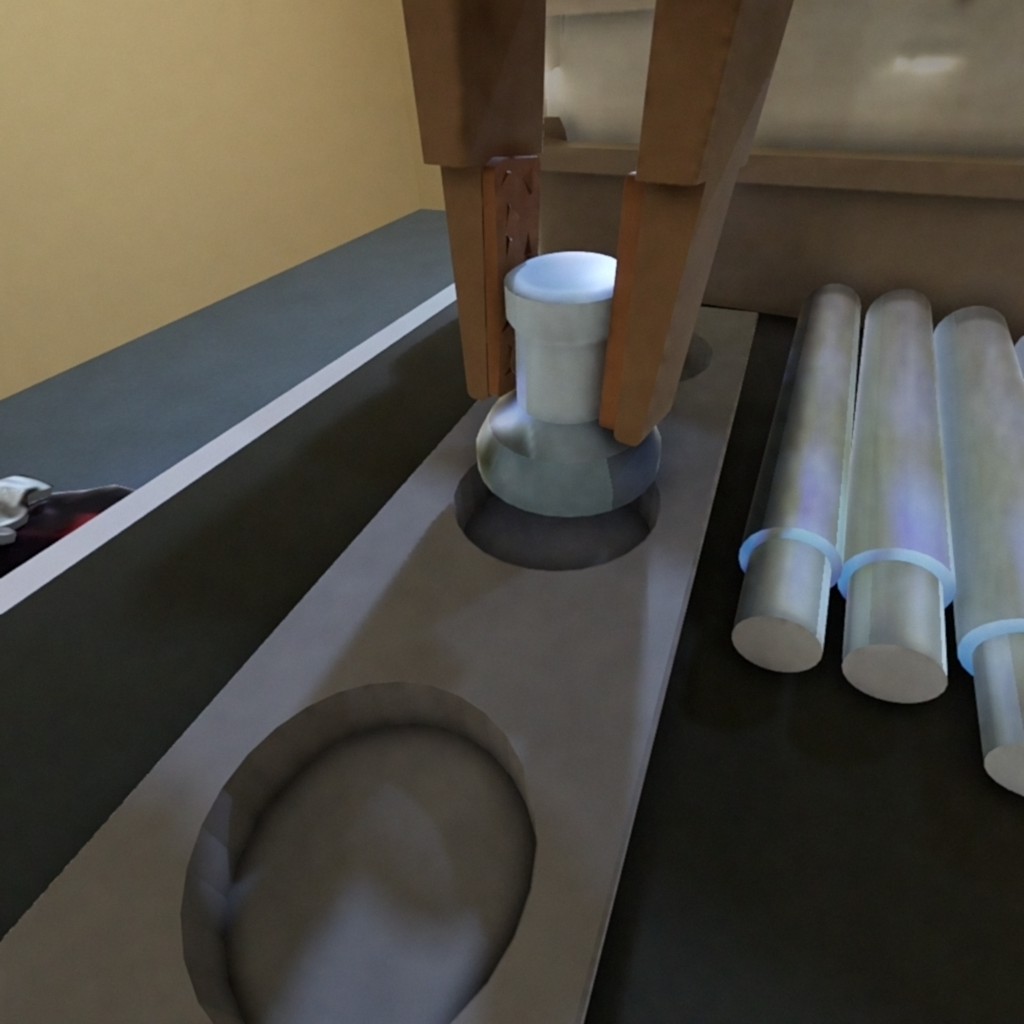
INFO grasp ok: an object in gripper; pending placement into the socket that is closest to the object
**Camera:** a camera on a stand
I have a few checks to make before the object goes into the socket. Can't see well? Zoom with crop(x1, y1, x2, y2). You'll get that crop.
crop(280, 190, 820, 730)
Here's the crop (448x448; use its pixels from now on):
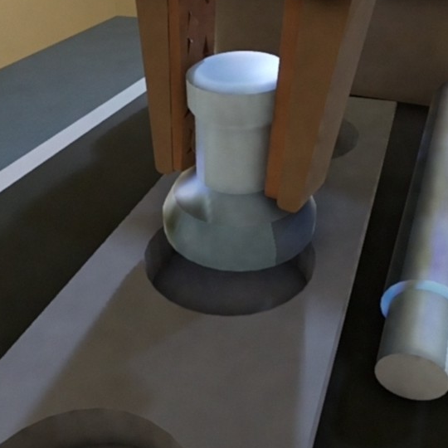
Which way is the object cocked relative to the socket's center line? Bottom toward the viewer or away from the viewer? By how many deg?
Away, 1 degree
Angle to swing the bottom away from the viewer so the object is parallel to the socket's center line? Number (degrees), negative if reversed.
-1
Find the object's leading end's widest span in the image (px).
149 px
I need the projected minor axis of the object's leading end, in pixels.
90 px
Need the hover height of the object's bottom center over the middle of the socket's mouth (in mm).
0.9 mm
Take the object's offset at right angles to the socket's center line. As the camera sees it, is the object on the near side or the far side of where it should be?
the far side
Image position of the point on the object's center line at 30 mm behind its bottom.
[239, 89]
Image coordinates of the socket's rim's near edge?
[227, 316]
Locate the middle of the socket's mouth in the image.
[228, 253]
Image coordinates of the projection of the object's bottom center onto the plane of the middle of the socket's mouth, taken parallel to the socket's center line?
[238, 223]
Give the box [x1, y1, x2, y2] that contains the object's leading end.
[164, 180, 314, 270]
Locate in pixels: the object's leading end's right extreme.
[313, 220]
